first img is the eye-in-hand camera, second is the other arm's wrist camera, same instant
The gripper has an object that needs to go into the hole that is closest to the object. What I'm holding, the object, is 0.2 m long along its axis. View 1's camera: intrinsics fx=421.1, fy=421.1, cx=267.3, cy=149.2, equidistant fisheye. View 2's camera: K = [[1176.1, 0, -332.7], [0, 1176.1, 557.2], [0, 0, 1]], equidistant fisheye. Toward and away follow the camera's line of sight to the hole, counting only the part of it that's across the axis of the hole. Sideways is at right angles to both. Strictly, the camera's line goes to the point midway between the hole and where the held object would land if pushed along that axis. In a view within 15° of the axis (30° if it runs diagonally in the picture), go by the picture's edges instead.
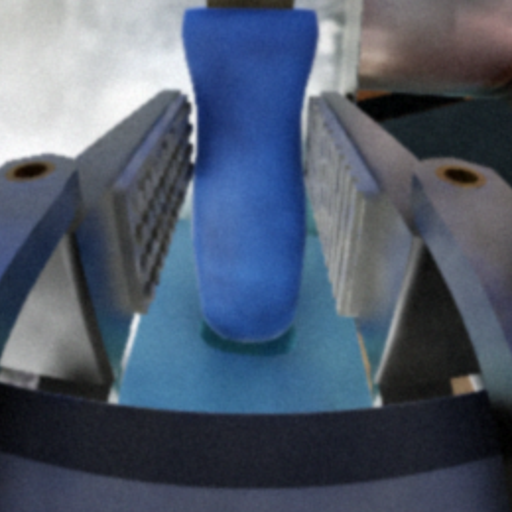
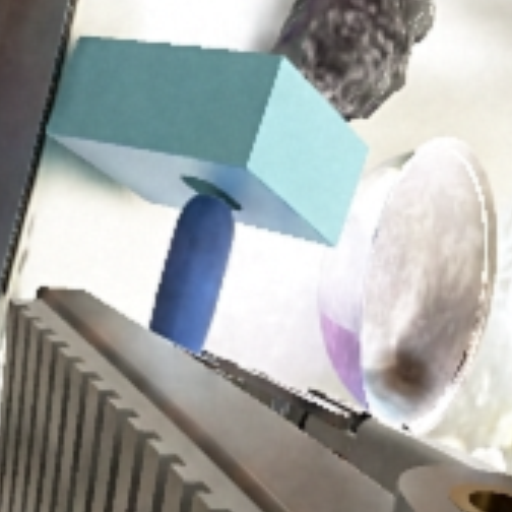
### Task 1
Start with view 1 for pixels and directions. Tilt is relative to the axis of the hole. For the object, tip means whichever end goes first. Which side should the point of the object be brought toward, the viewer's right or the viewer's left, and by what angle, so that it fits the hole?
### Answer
The viewer's left, 8°

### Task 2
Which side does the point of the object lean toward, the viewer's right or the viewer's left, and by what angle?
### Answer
The viewer's right, 8°

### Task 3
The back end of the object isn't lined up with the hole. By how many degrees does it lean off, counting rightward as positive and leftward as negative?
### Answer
-8°

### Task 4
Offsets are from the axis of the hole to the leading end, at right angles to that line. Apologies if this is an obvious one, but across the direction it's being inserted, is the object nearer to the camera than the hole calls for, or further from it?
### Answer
nearer

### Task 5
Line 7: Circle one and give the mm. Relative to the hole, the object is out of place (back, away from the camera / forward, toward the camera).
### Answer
Forward, toward the camera, 2 mm

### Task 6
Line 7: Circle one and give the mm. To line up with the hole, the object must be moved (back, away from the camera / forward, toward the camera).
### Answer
Back, away from the camera, 2 mm

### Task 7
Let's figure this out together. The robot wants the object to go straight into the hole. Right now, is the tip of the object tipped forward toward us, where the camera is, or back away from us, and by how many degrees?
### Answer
Back away from us, 2 degrees.

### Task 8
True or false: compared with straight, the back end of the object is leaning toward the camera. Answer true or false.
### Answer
true
